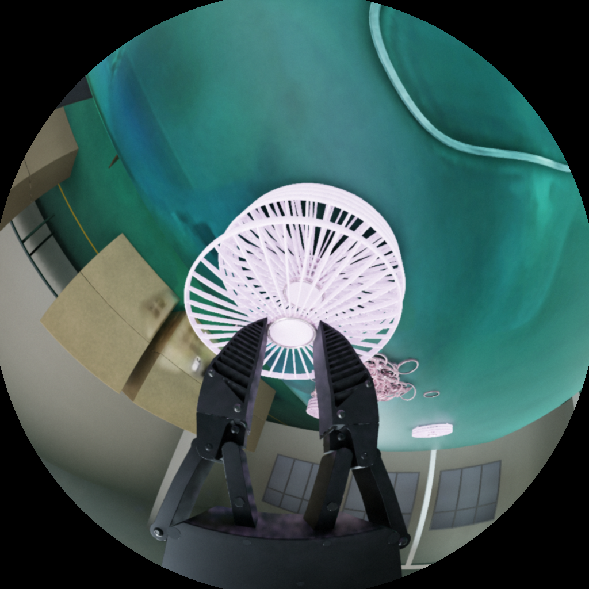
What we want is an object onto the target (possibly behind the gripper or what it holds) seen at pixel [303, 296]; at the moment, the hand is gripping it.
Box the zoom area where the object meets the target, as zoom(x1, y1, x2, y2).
zoom(120, 120, 460, 460)
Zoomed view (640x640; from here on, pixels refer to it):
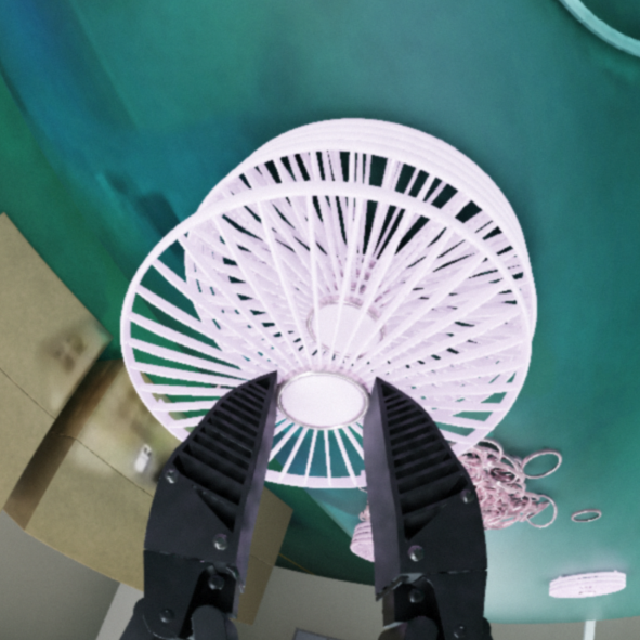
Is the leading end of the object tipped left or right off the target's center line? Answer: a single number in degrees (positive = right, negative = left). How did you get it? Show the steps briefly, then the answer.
Leading end at (323, 376)
10 mm back along its center line: (322, 399)
If it were straight, that would be at (315, 399)
The difference has a component of 6.3 px right
At about 3.02 px/mm, that's 6.3 / 3.02 = 2.1 mm
Its rear end leans asin(2.1 / 10) = 12° that way, so its leading end points left
=> -12
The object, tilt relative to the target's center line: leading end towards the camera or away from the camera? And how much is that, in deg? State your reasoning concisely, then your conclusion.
Leading end at (323, 376)
10 mm back along its center line: (322, 399)
If it were straight, that would be at (315, 399)
The difference has a component of 2.3 px towards the camera
At about 1.58 px/mm, that's 2.3 / 1.58 = 1.5 mm
Its rear end leans asin(1.5 / 10) = 9° that way, so its leading end points away from the camera
=> 9° away
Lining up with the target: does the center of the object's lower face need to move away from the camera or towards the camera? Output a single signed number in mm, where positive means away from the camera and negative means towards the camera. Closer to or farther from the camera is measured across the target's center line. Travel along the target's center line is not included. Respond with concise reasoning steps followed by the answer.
Leading end at (323, 376), target at (344, 332)
Gap along the axis ≈ 20.8 mm
Pushed straight on, it lands at (338, 334)
Its miss has a component of 4.2 px away from the camera
Scale that way ≈ 1.76 px/mm
Offset = 4.2 / 1.76 = 2.4 mm
=> -2.4
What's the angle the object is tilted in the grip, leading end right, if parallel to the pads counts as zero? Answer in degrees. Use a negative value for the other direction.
0
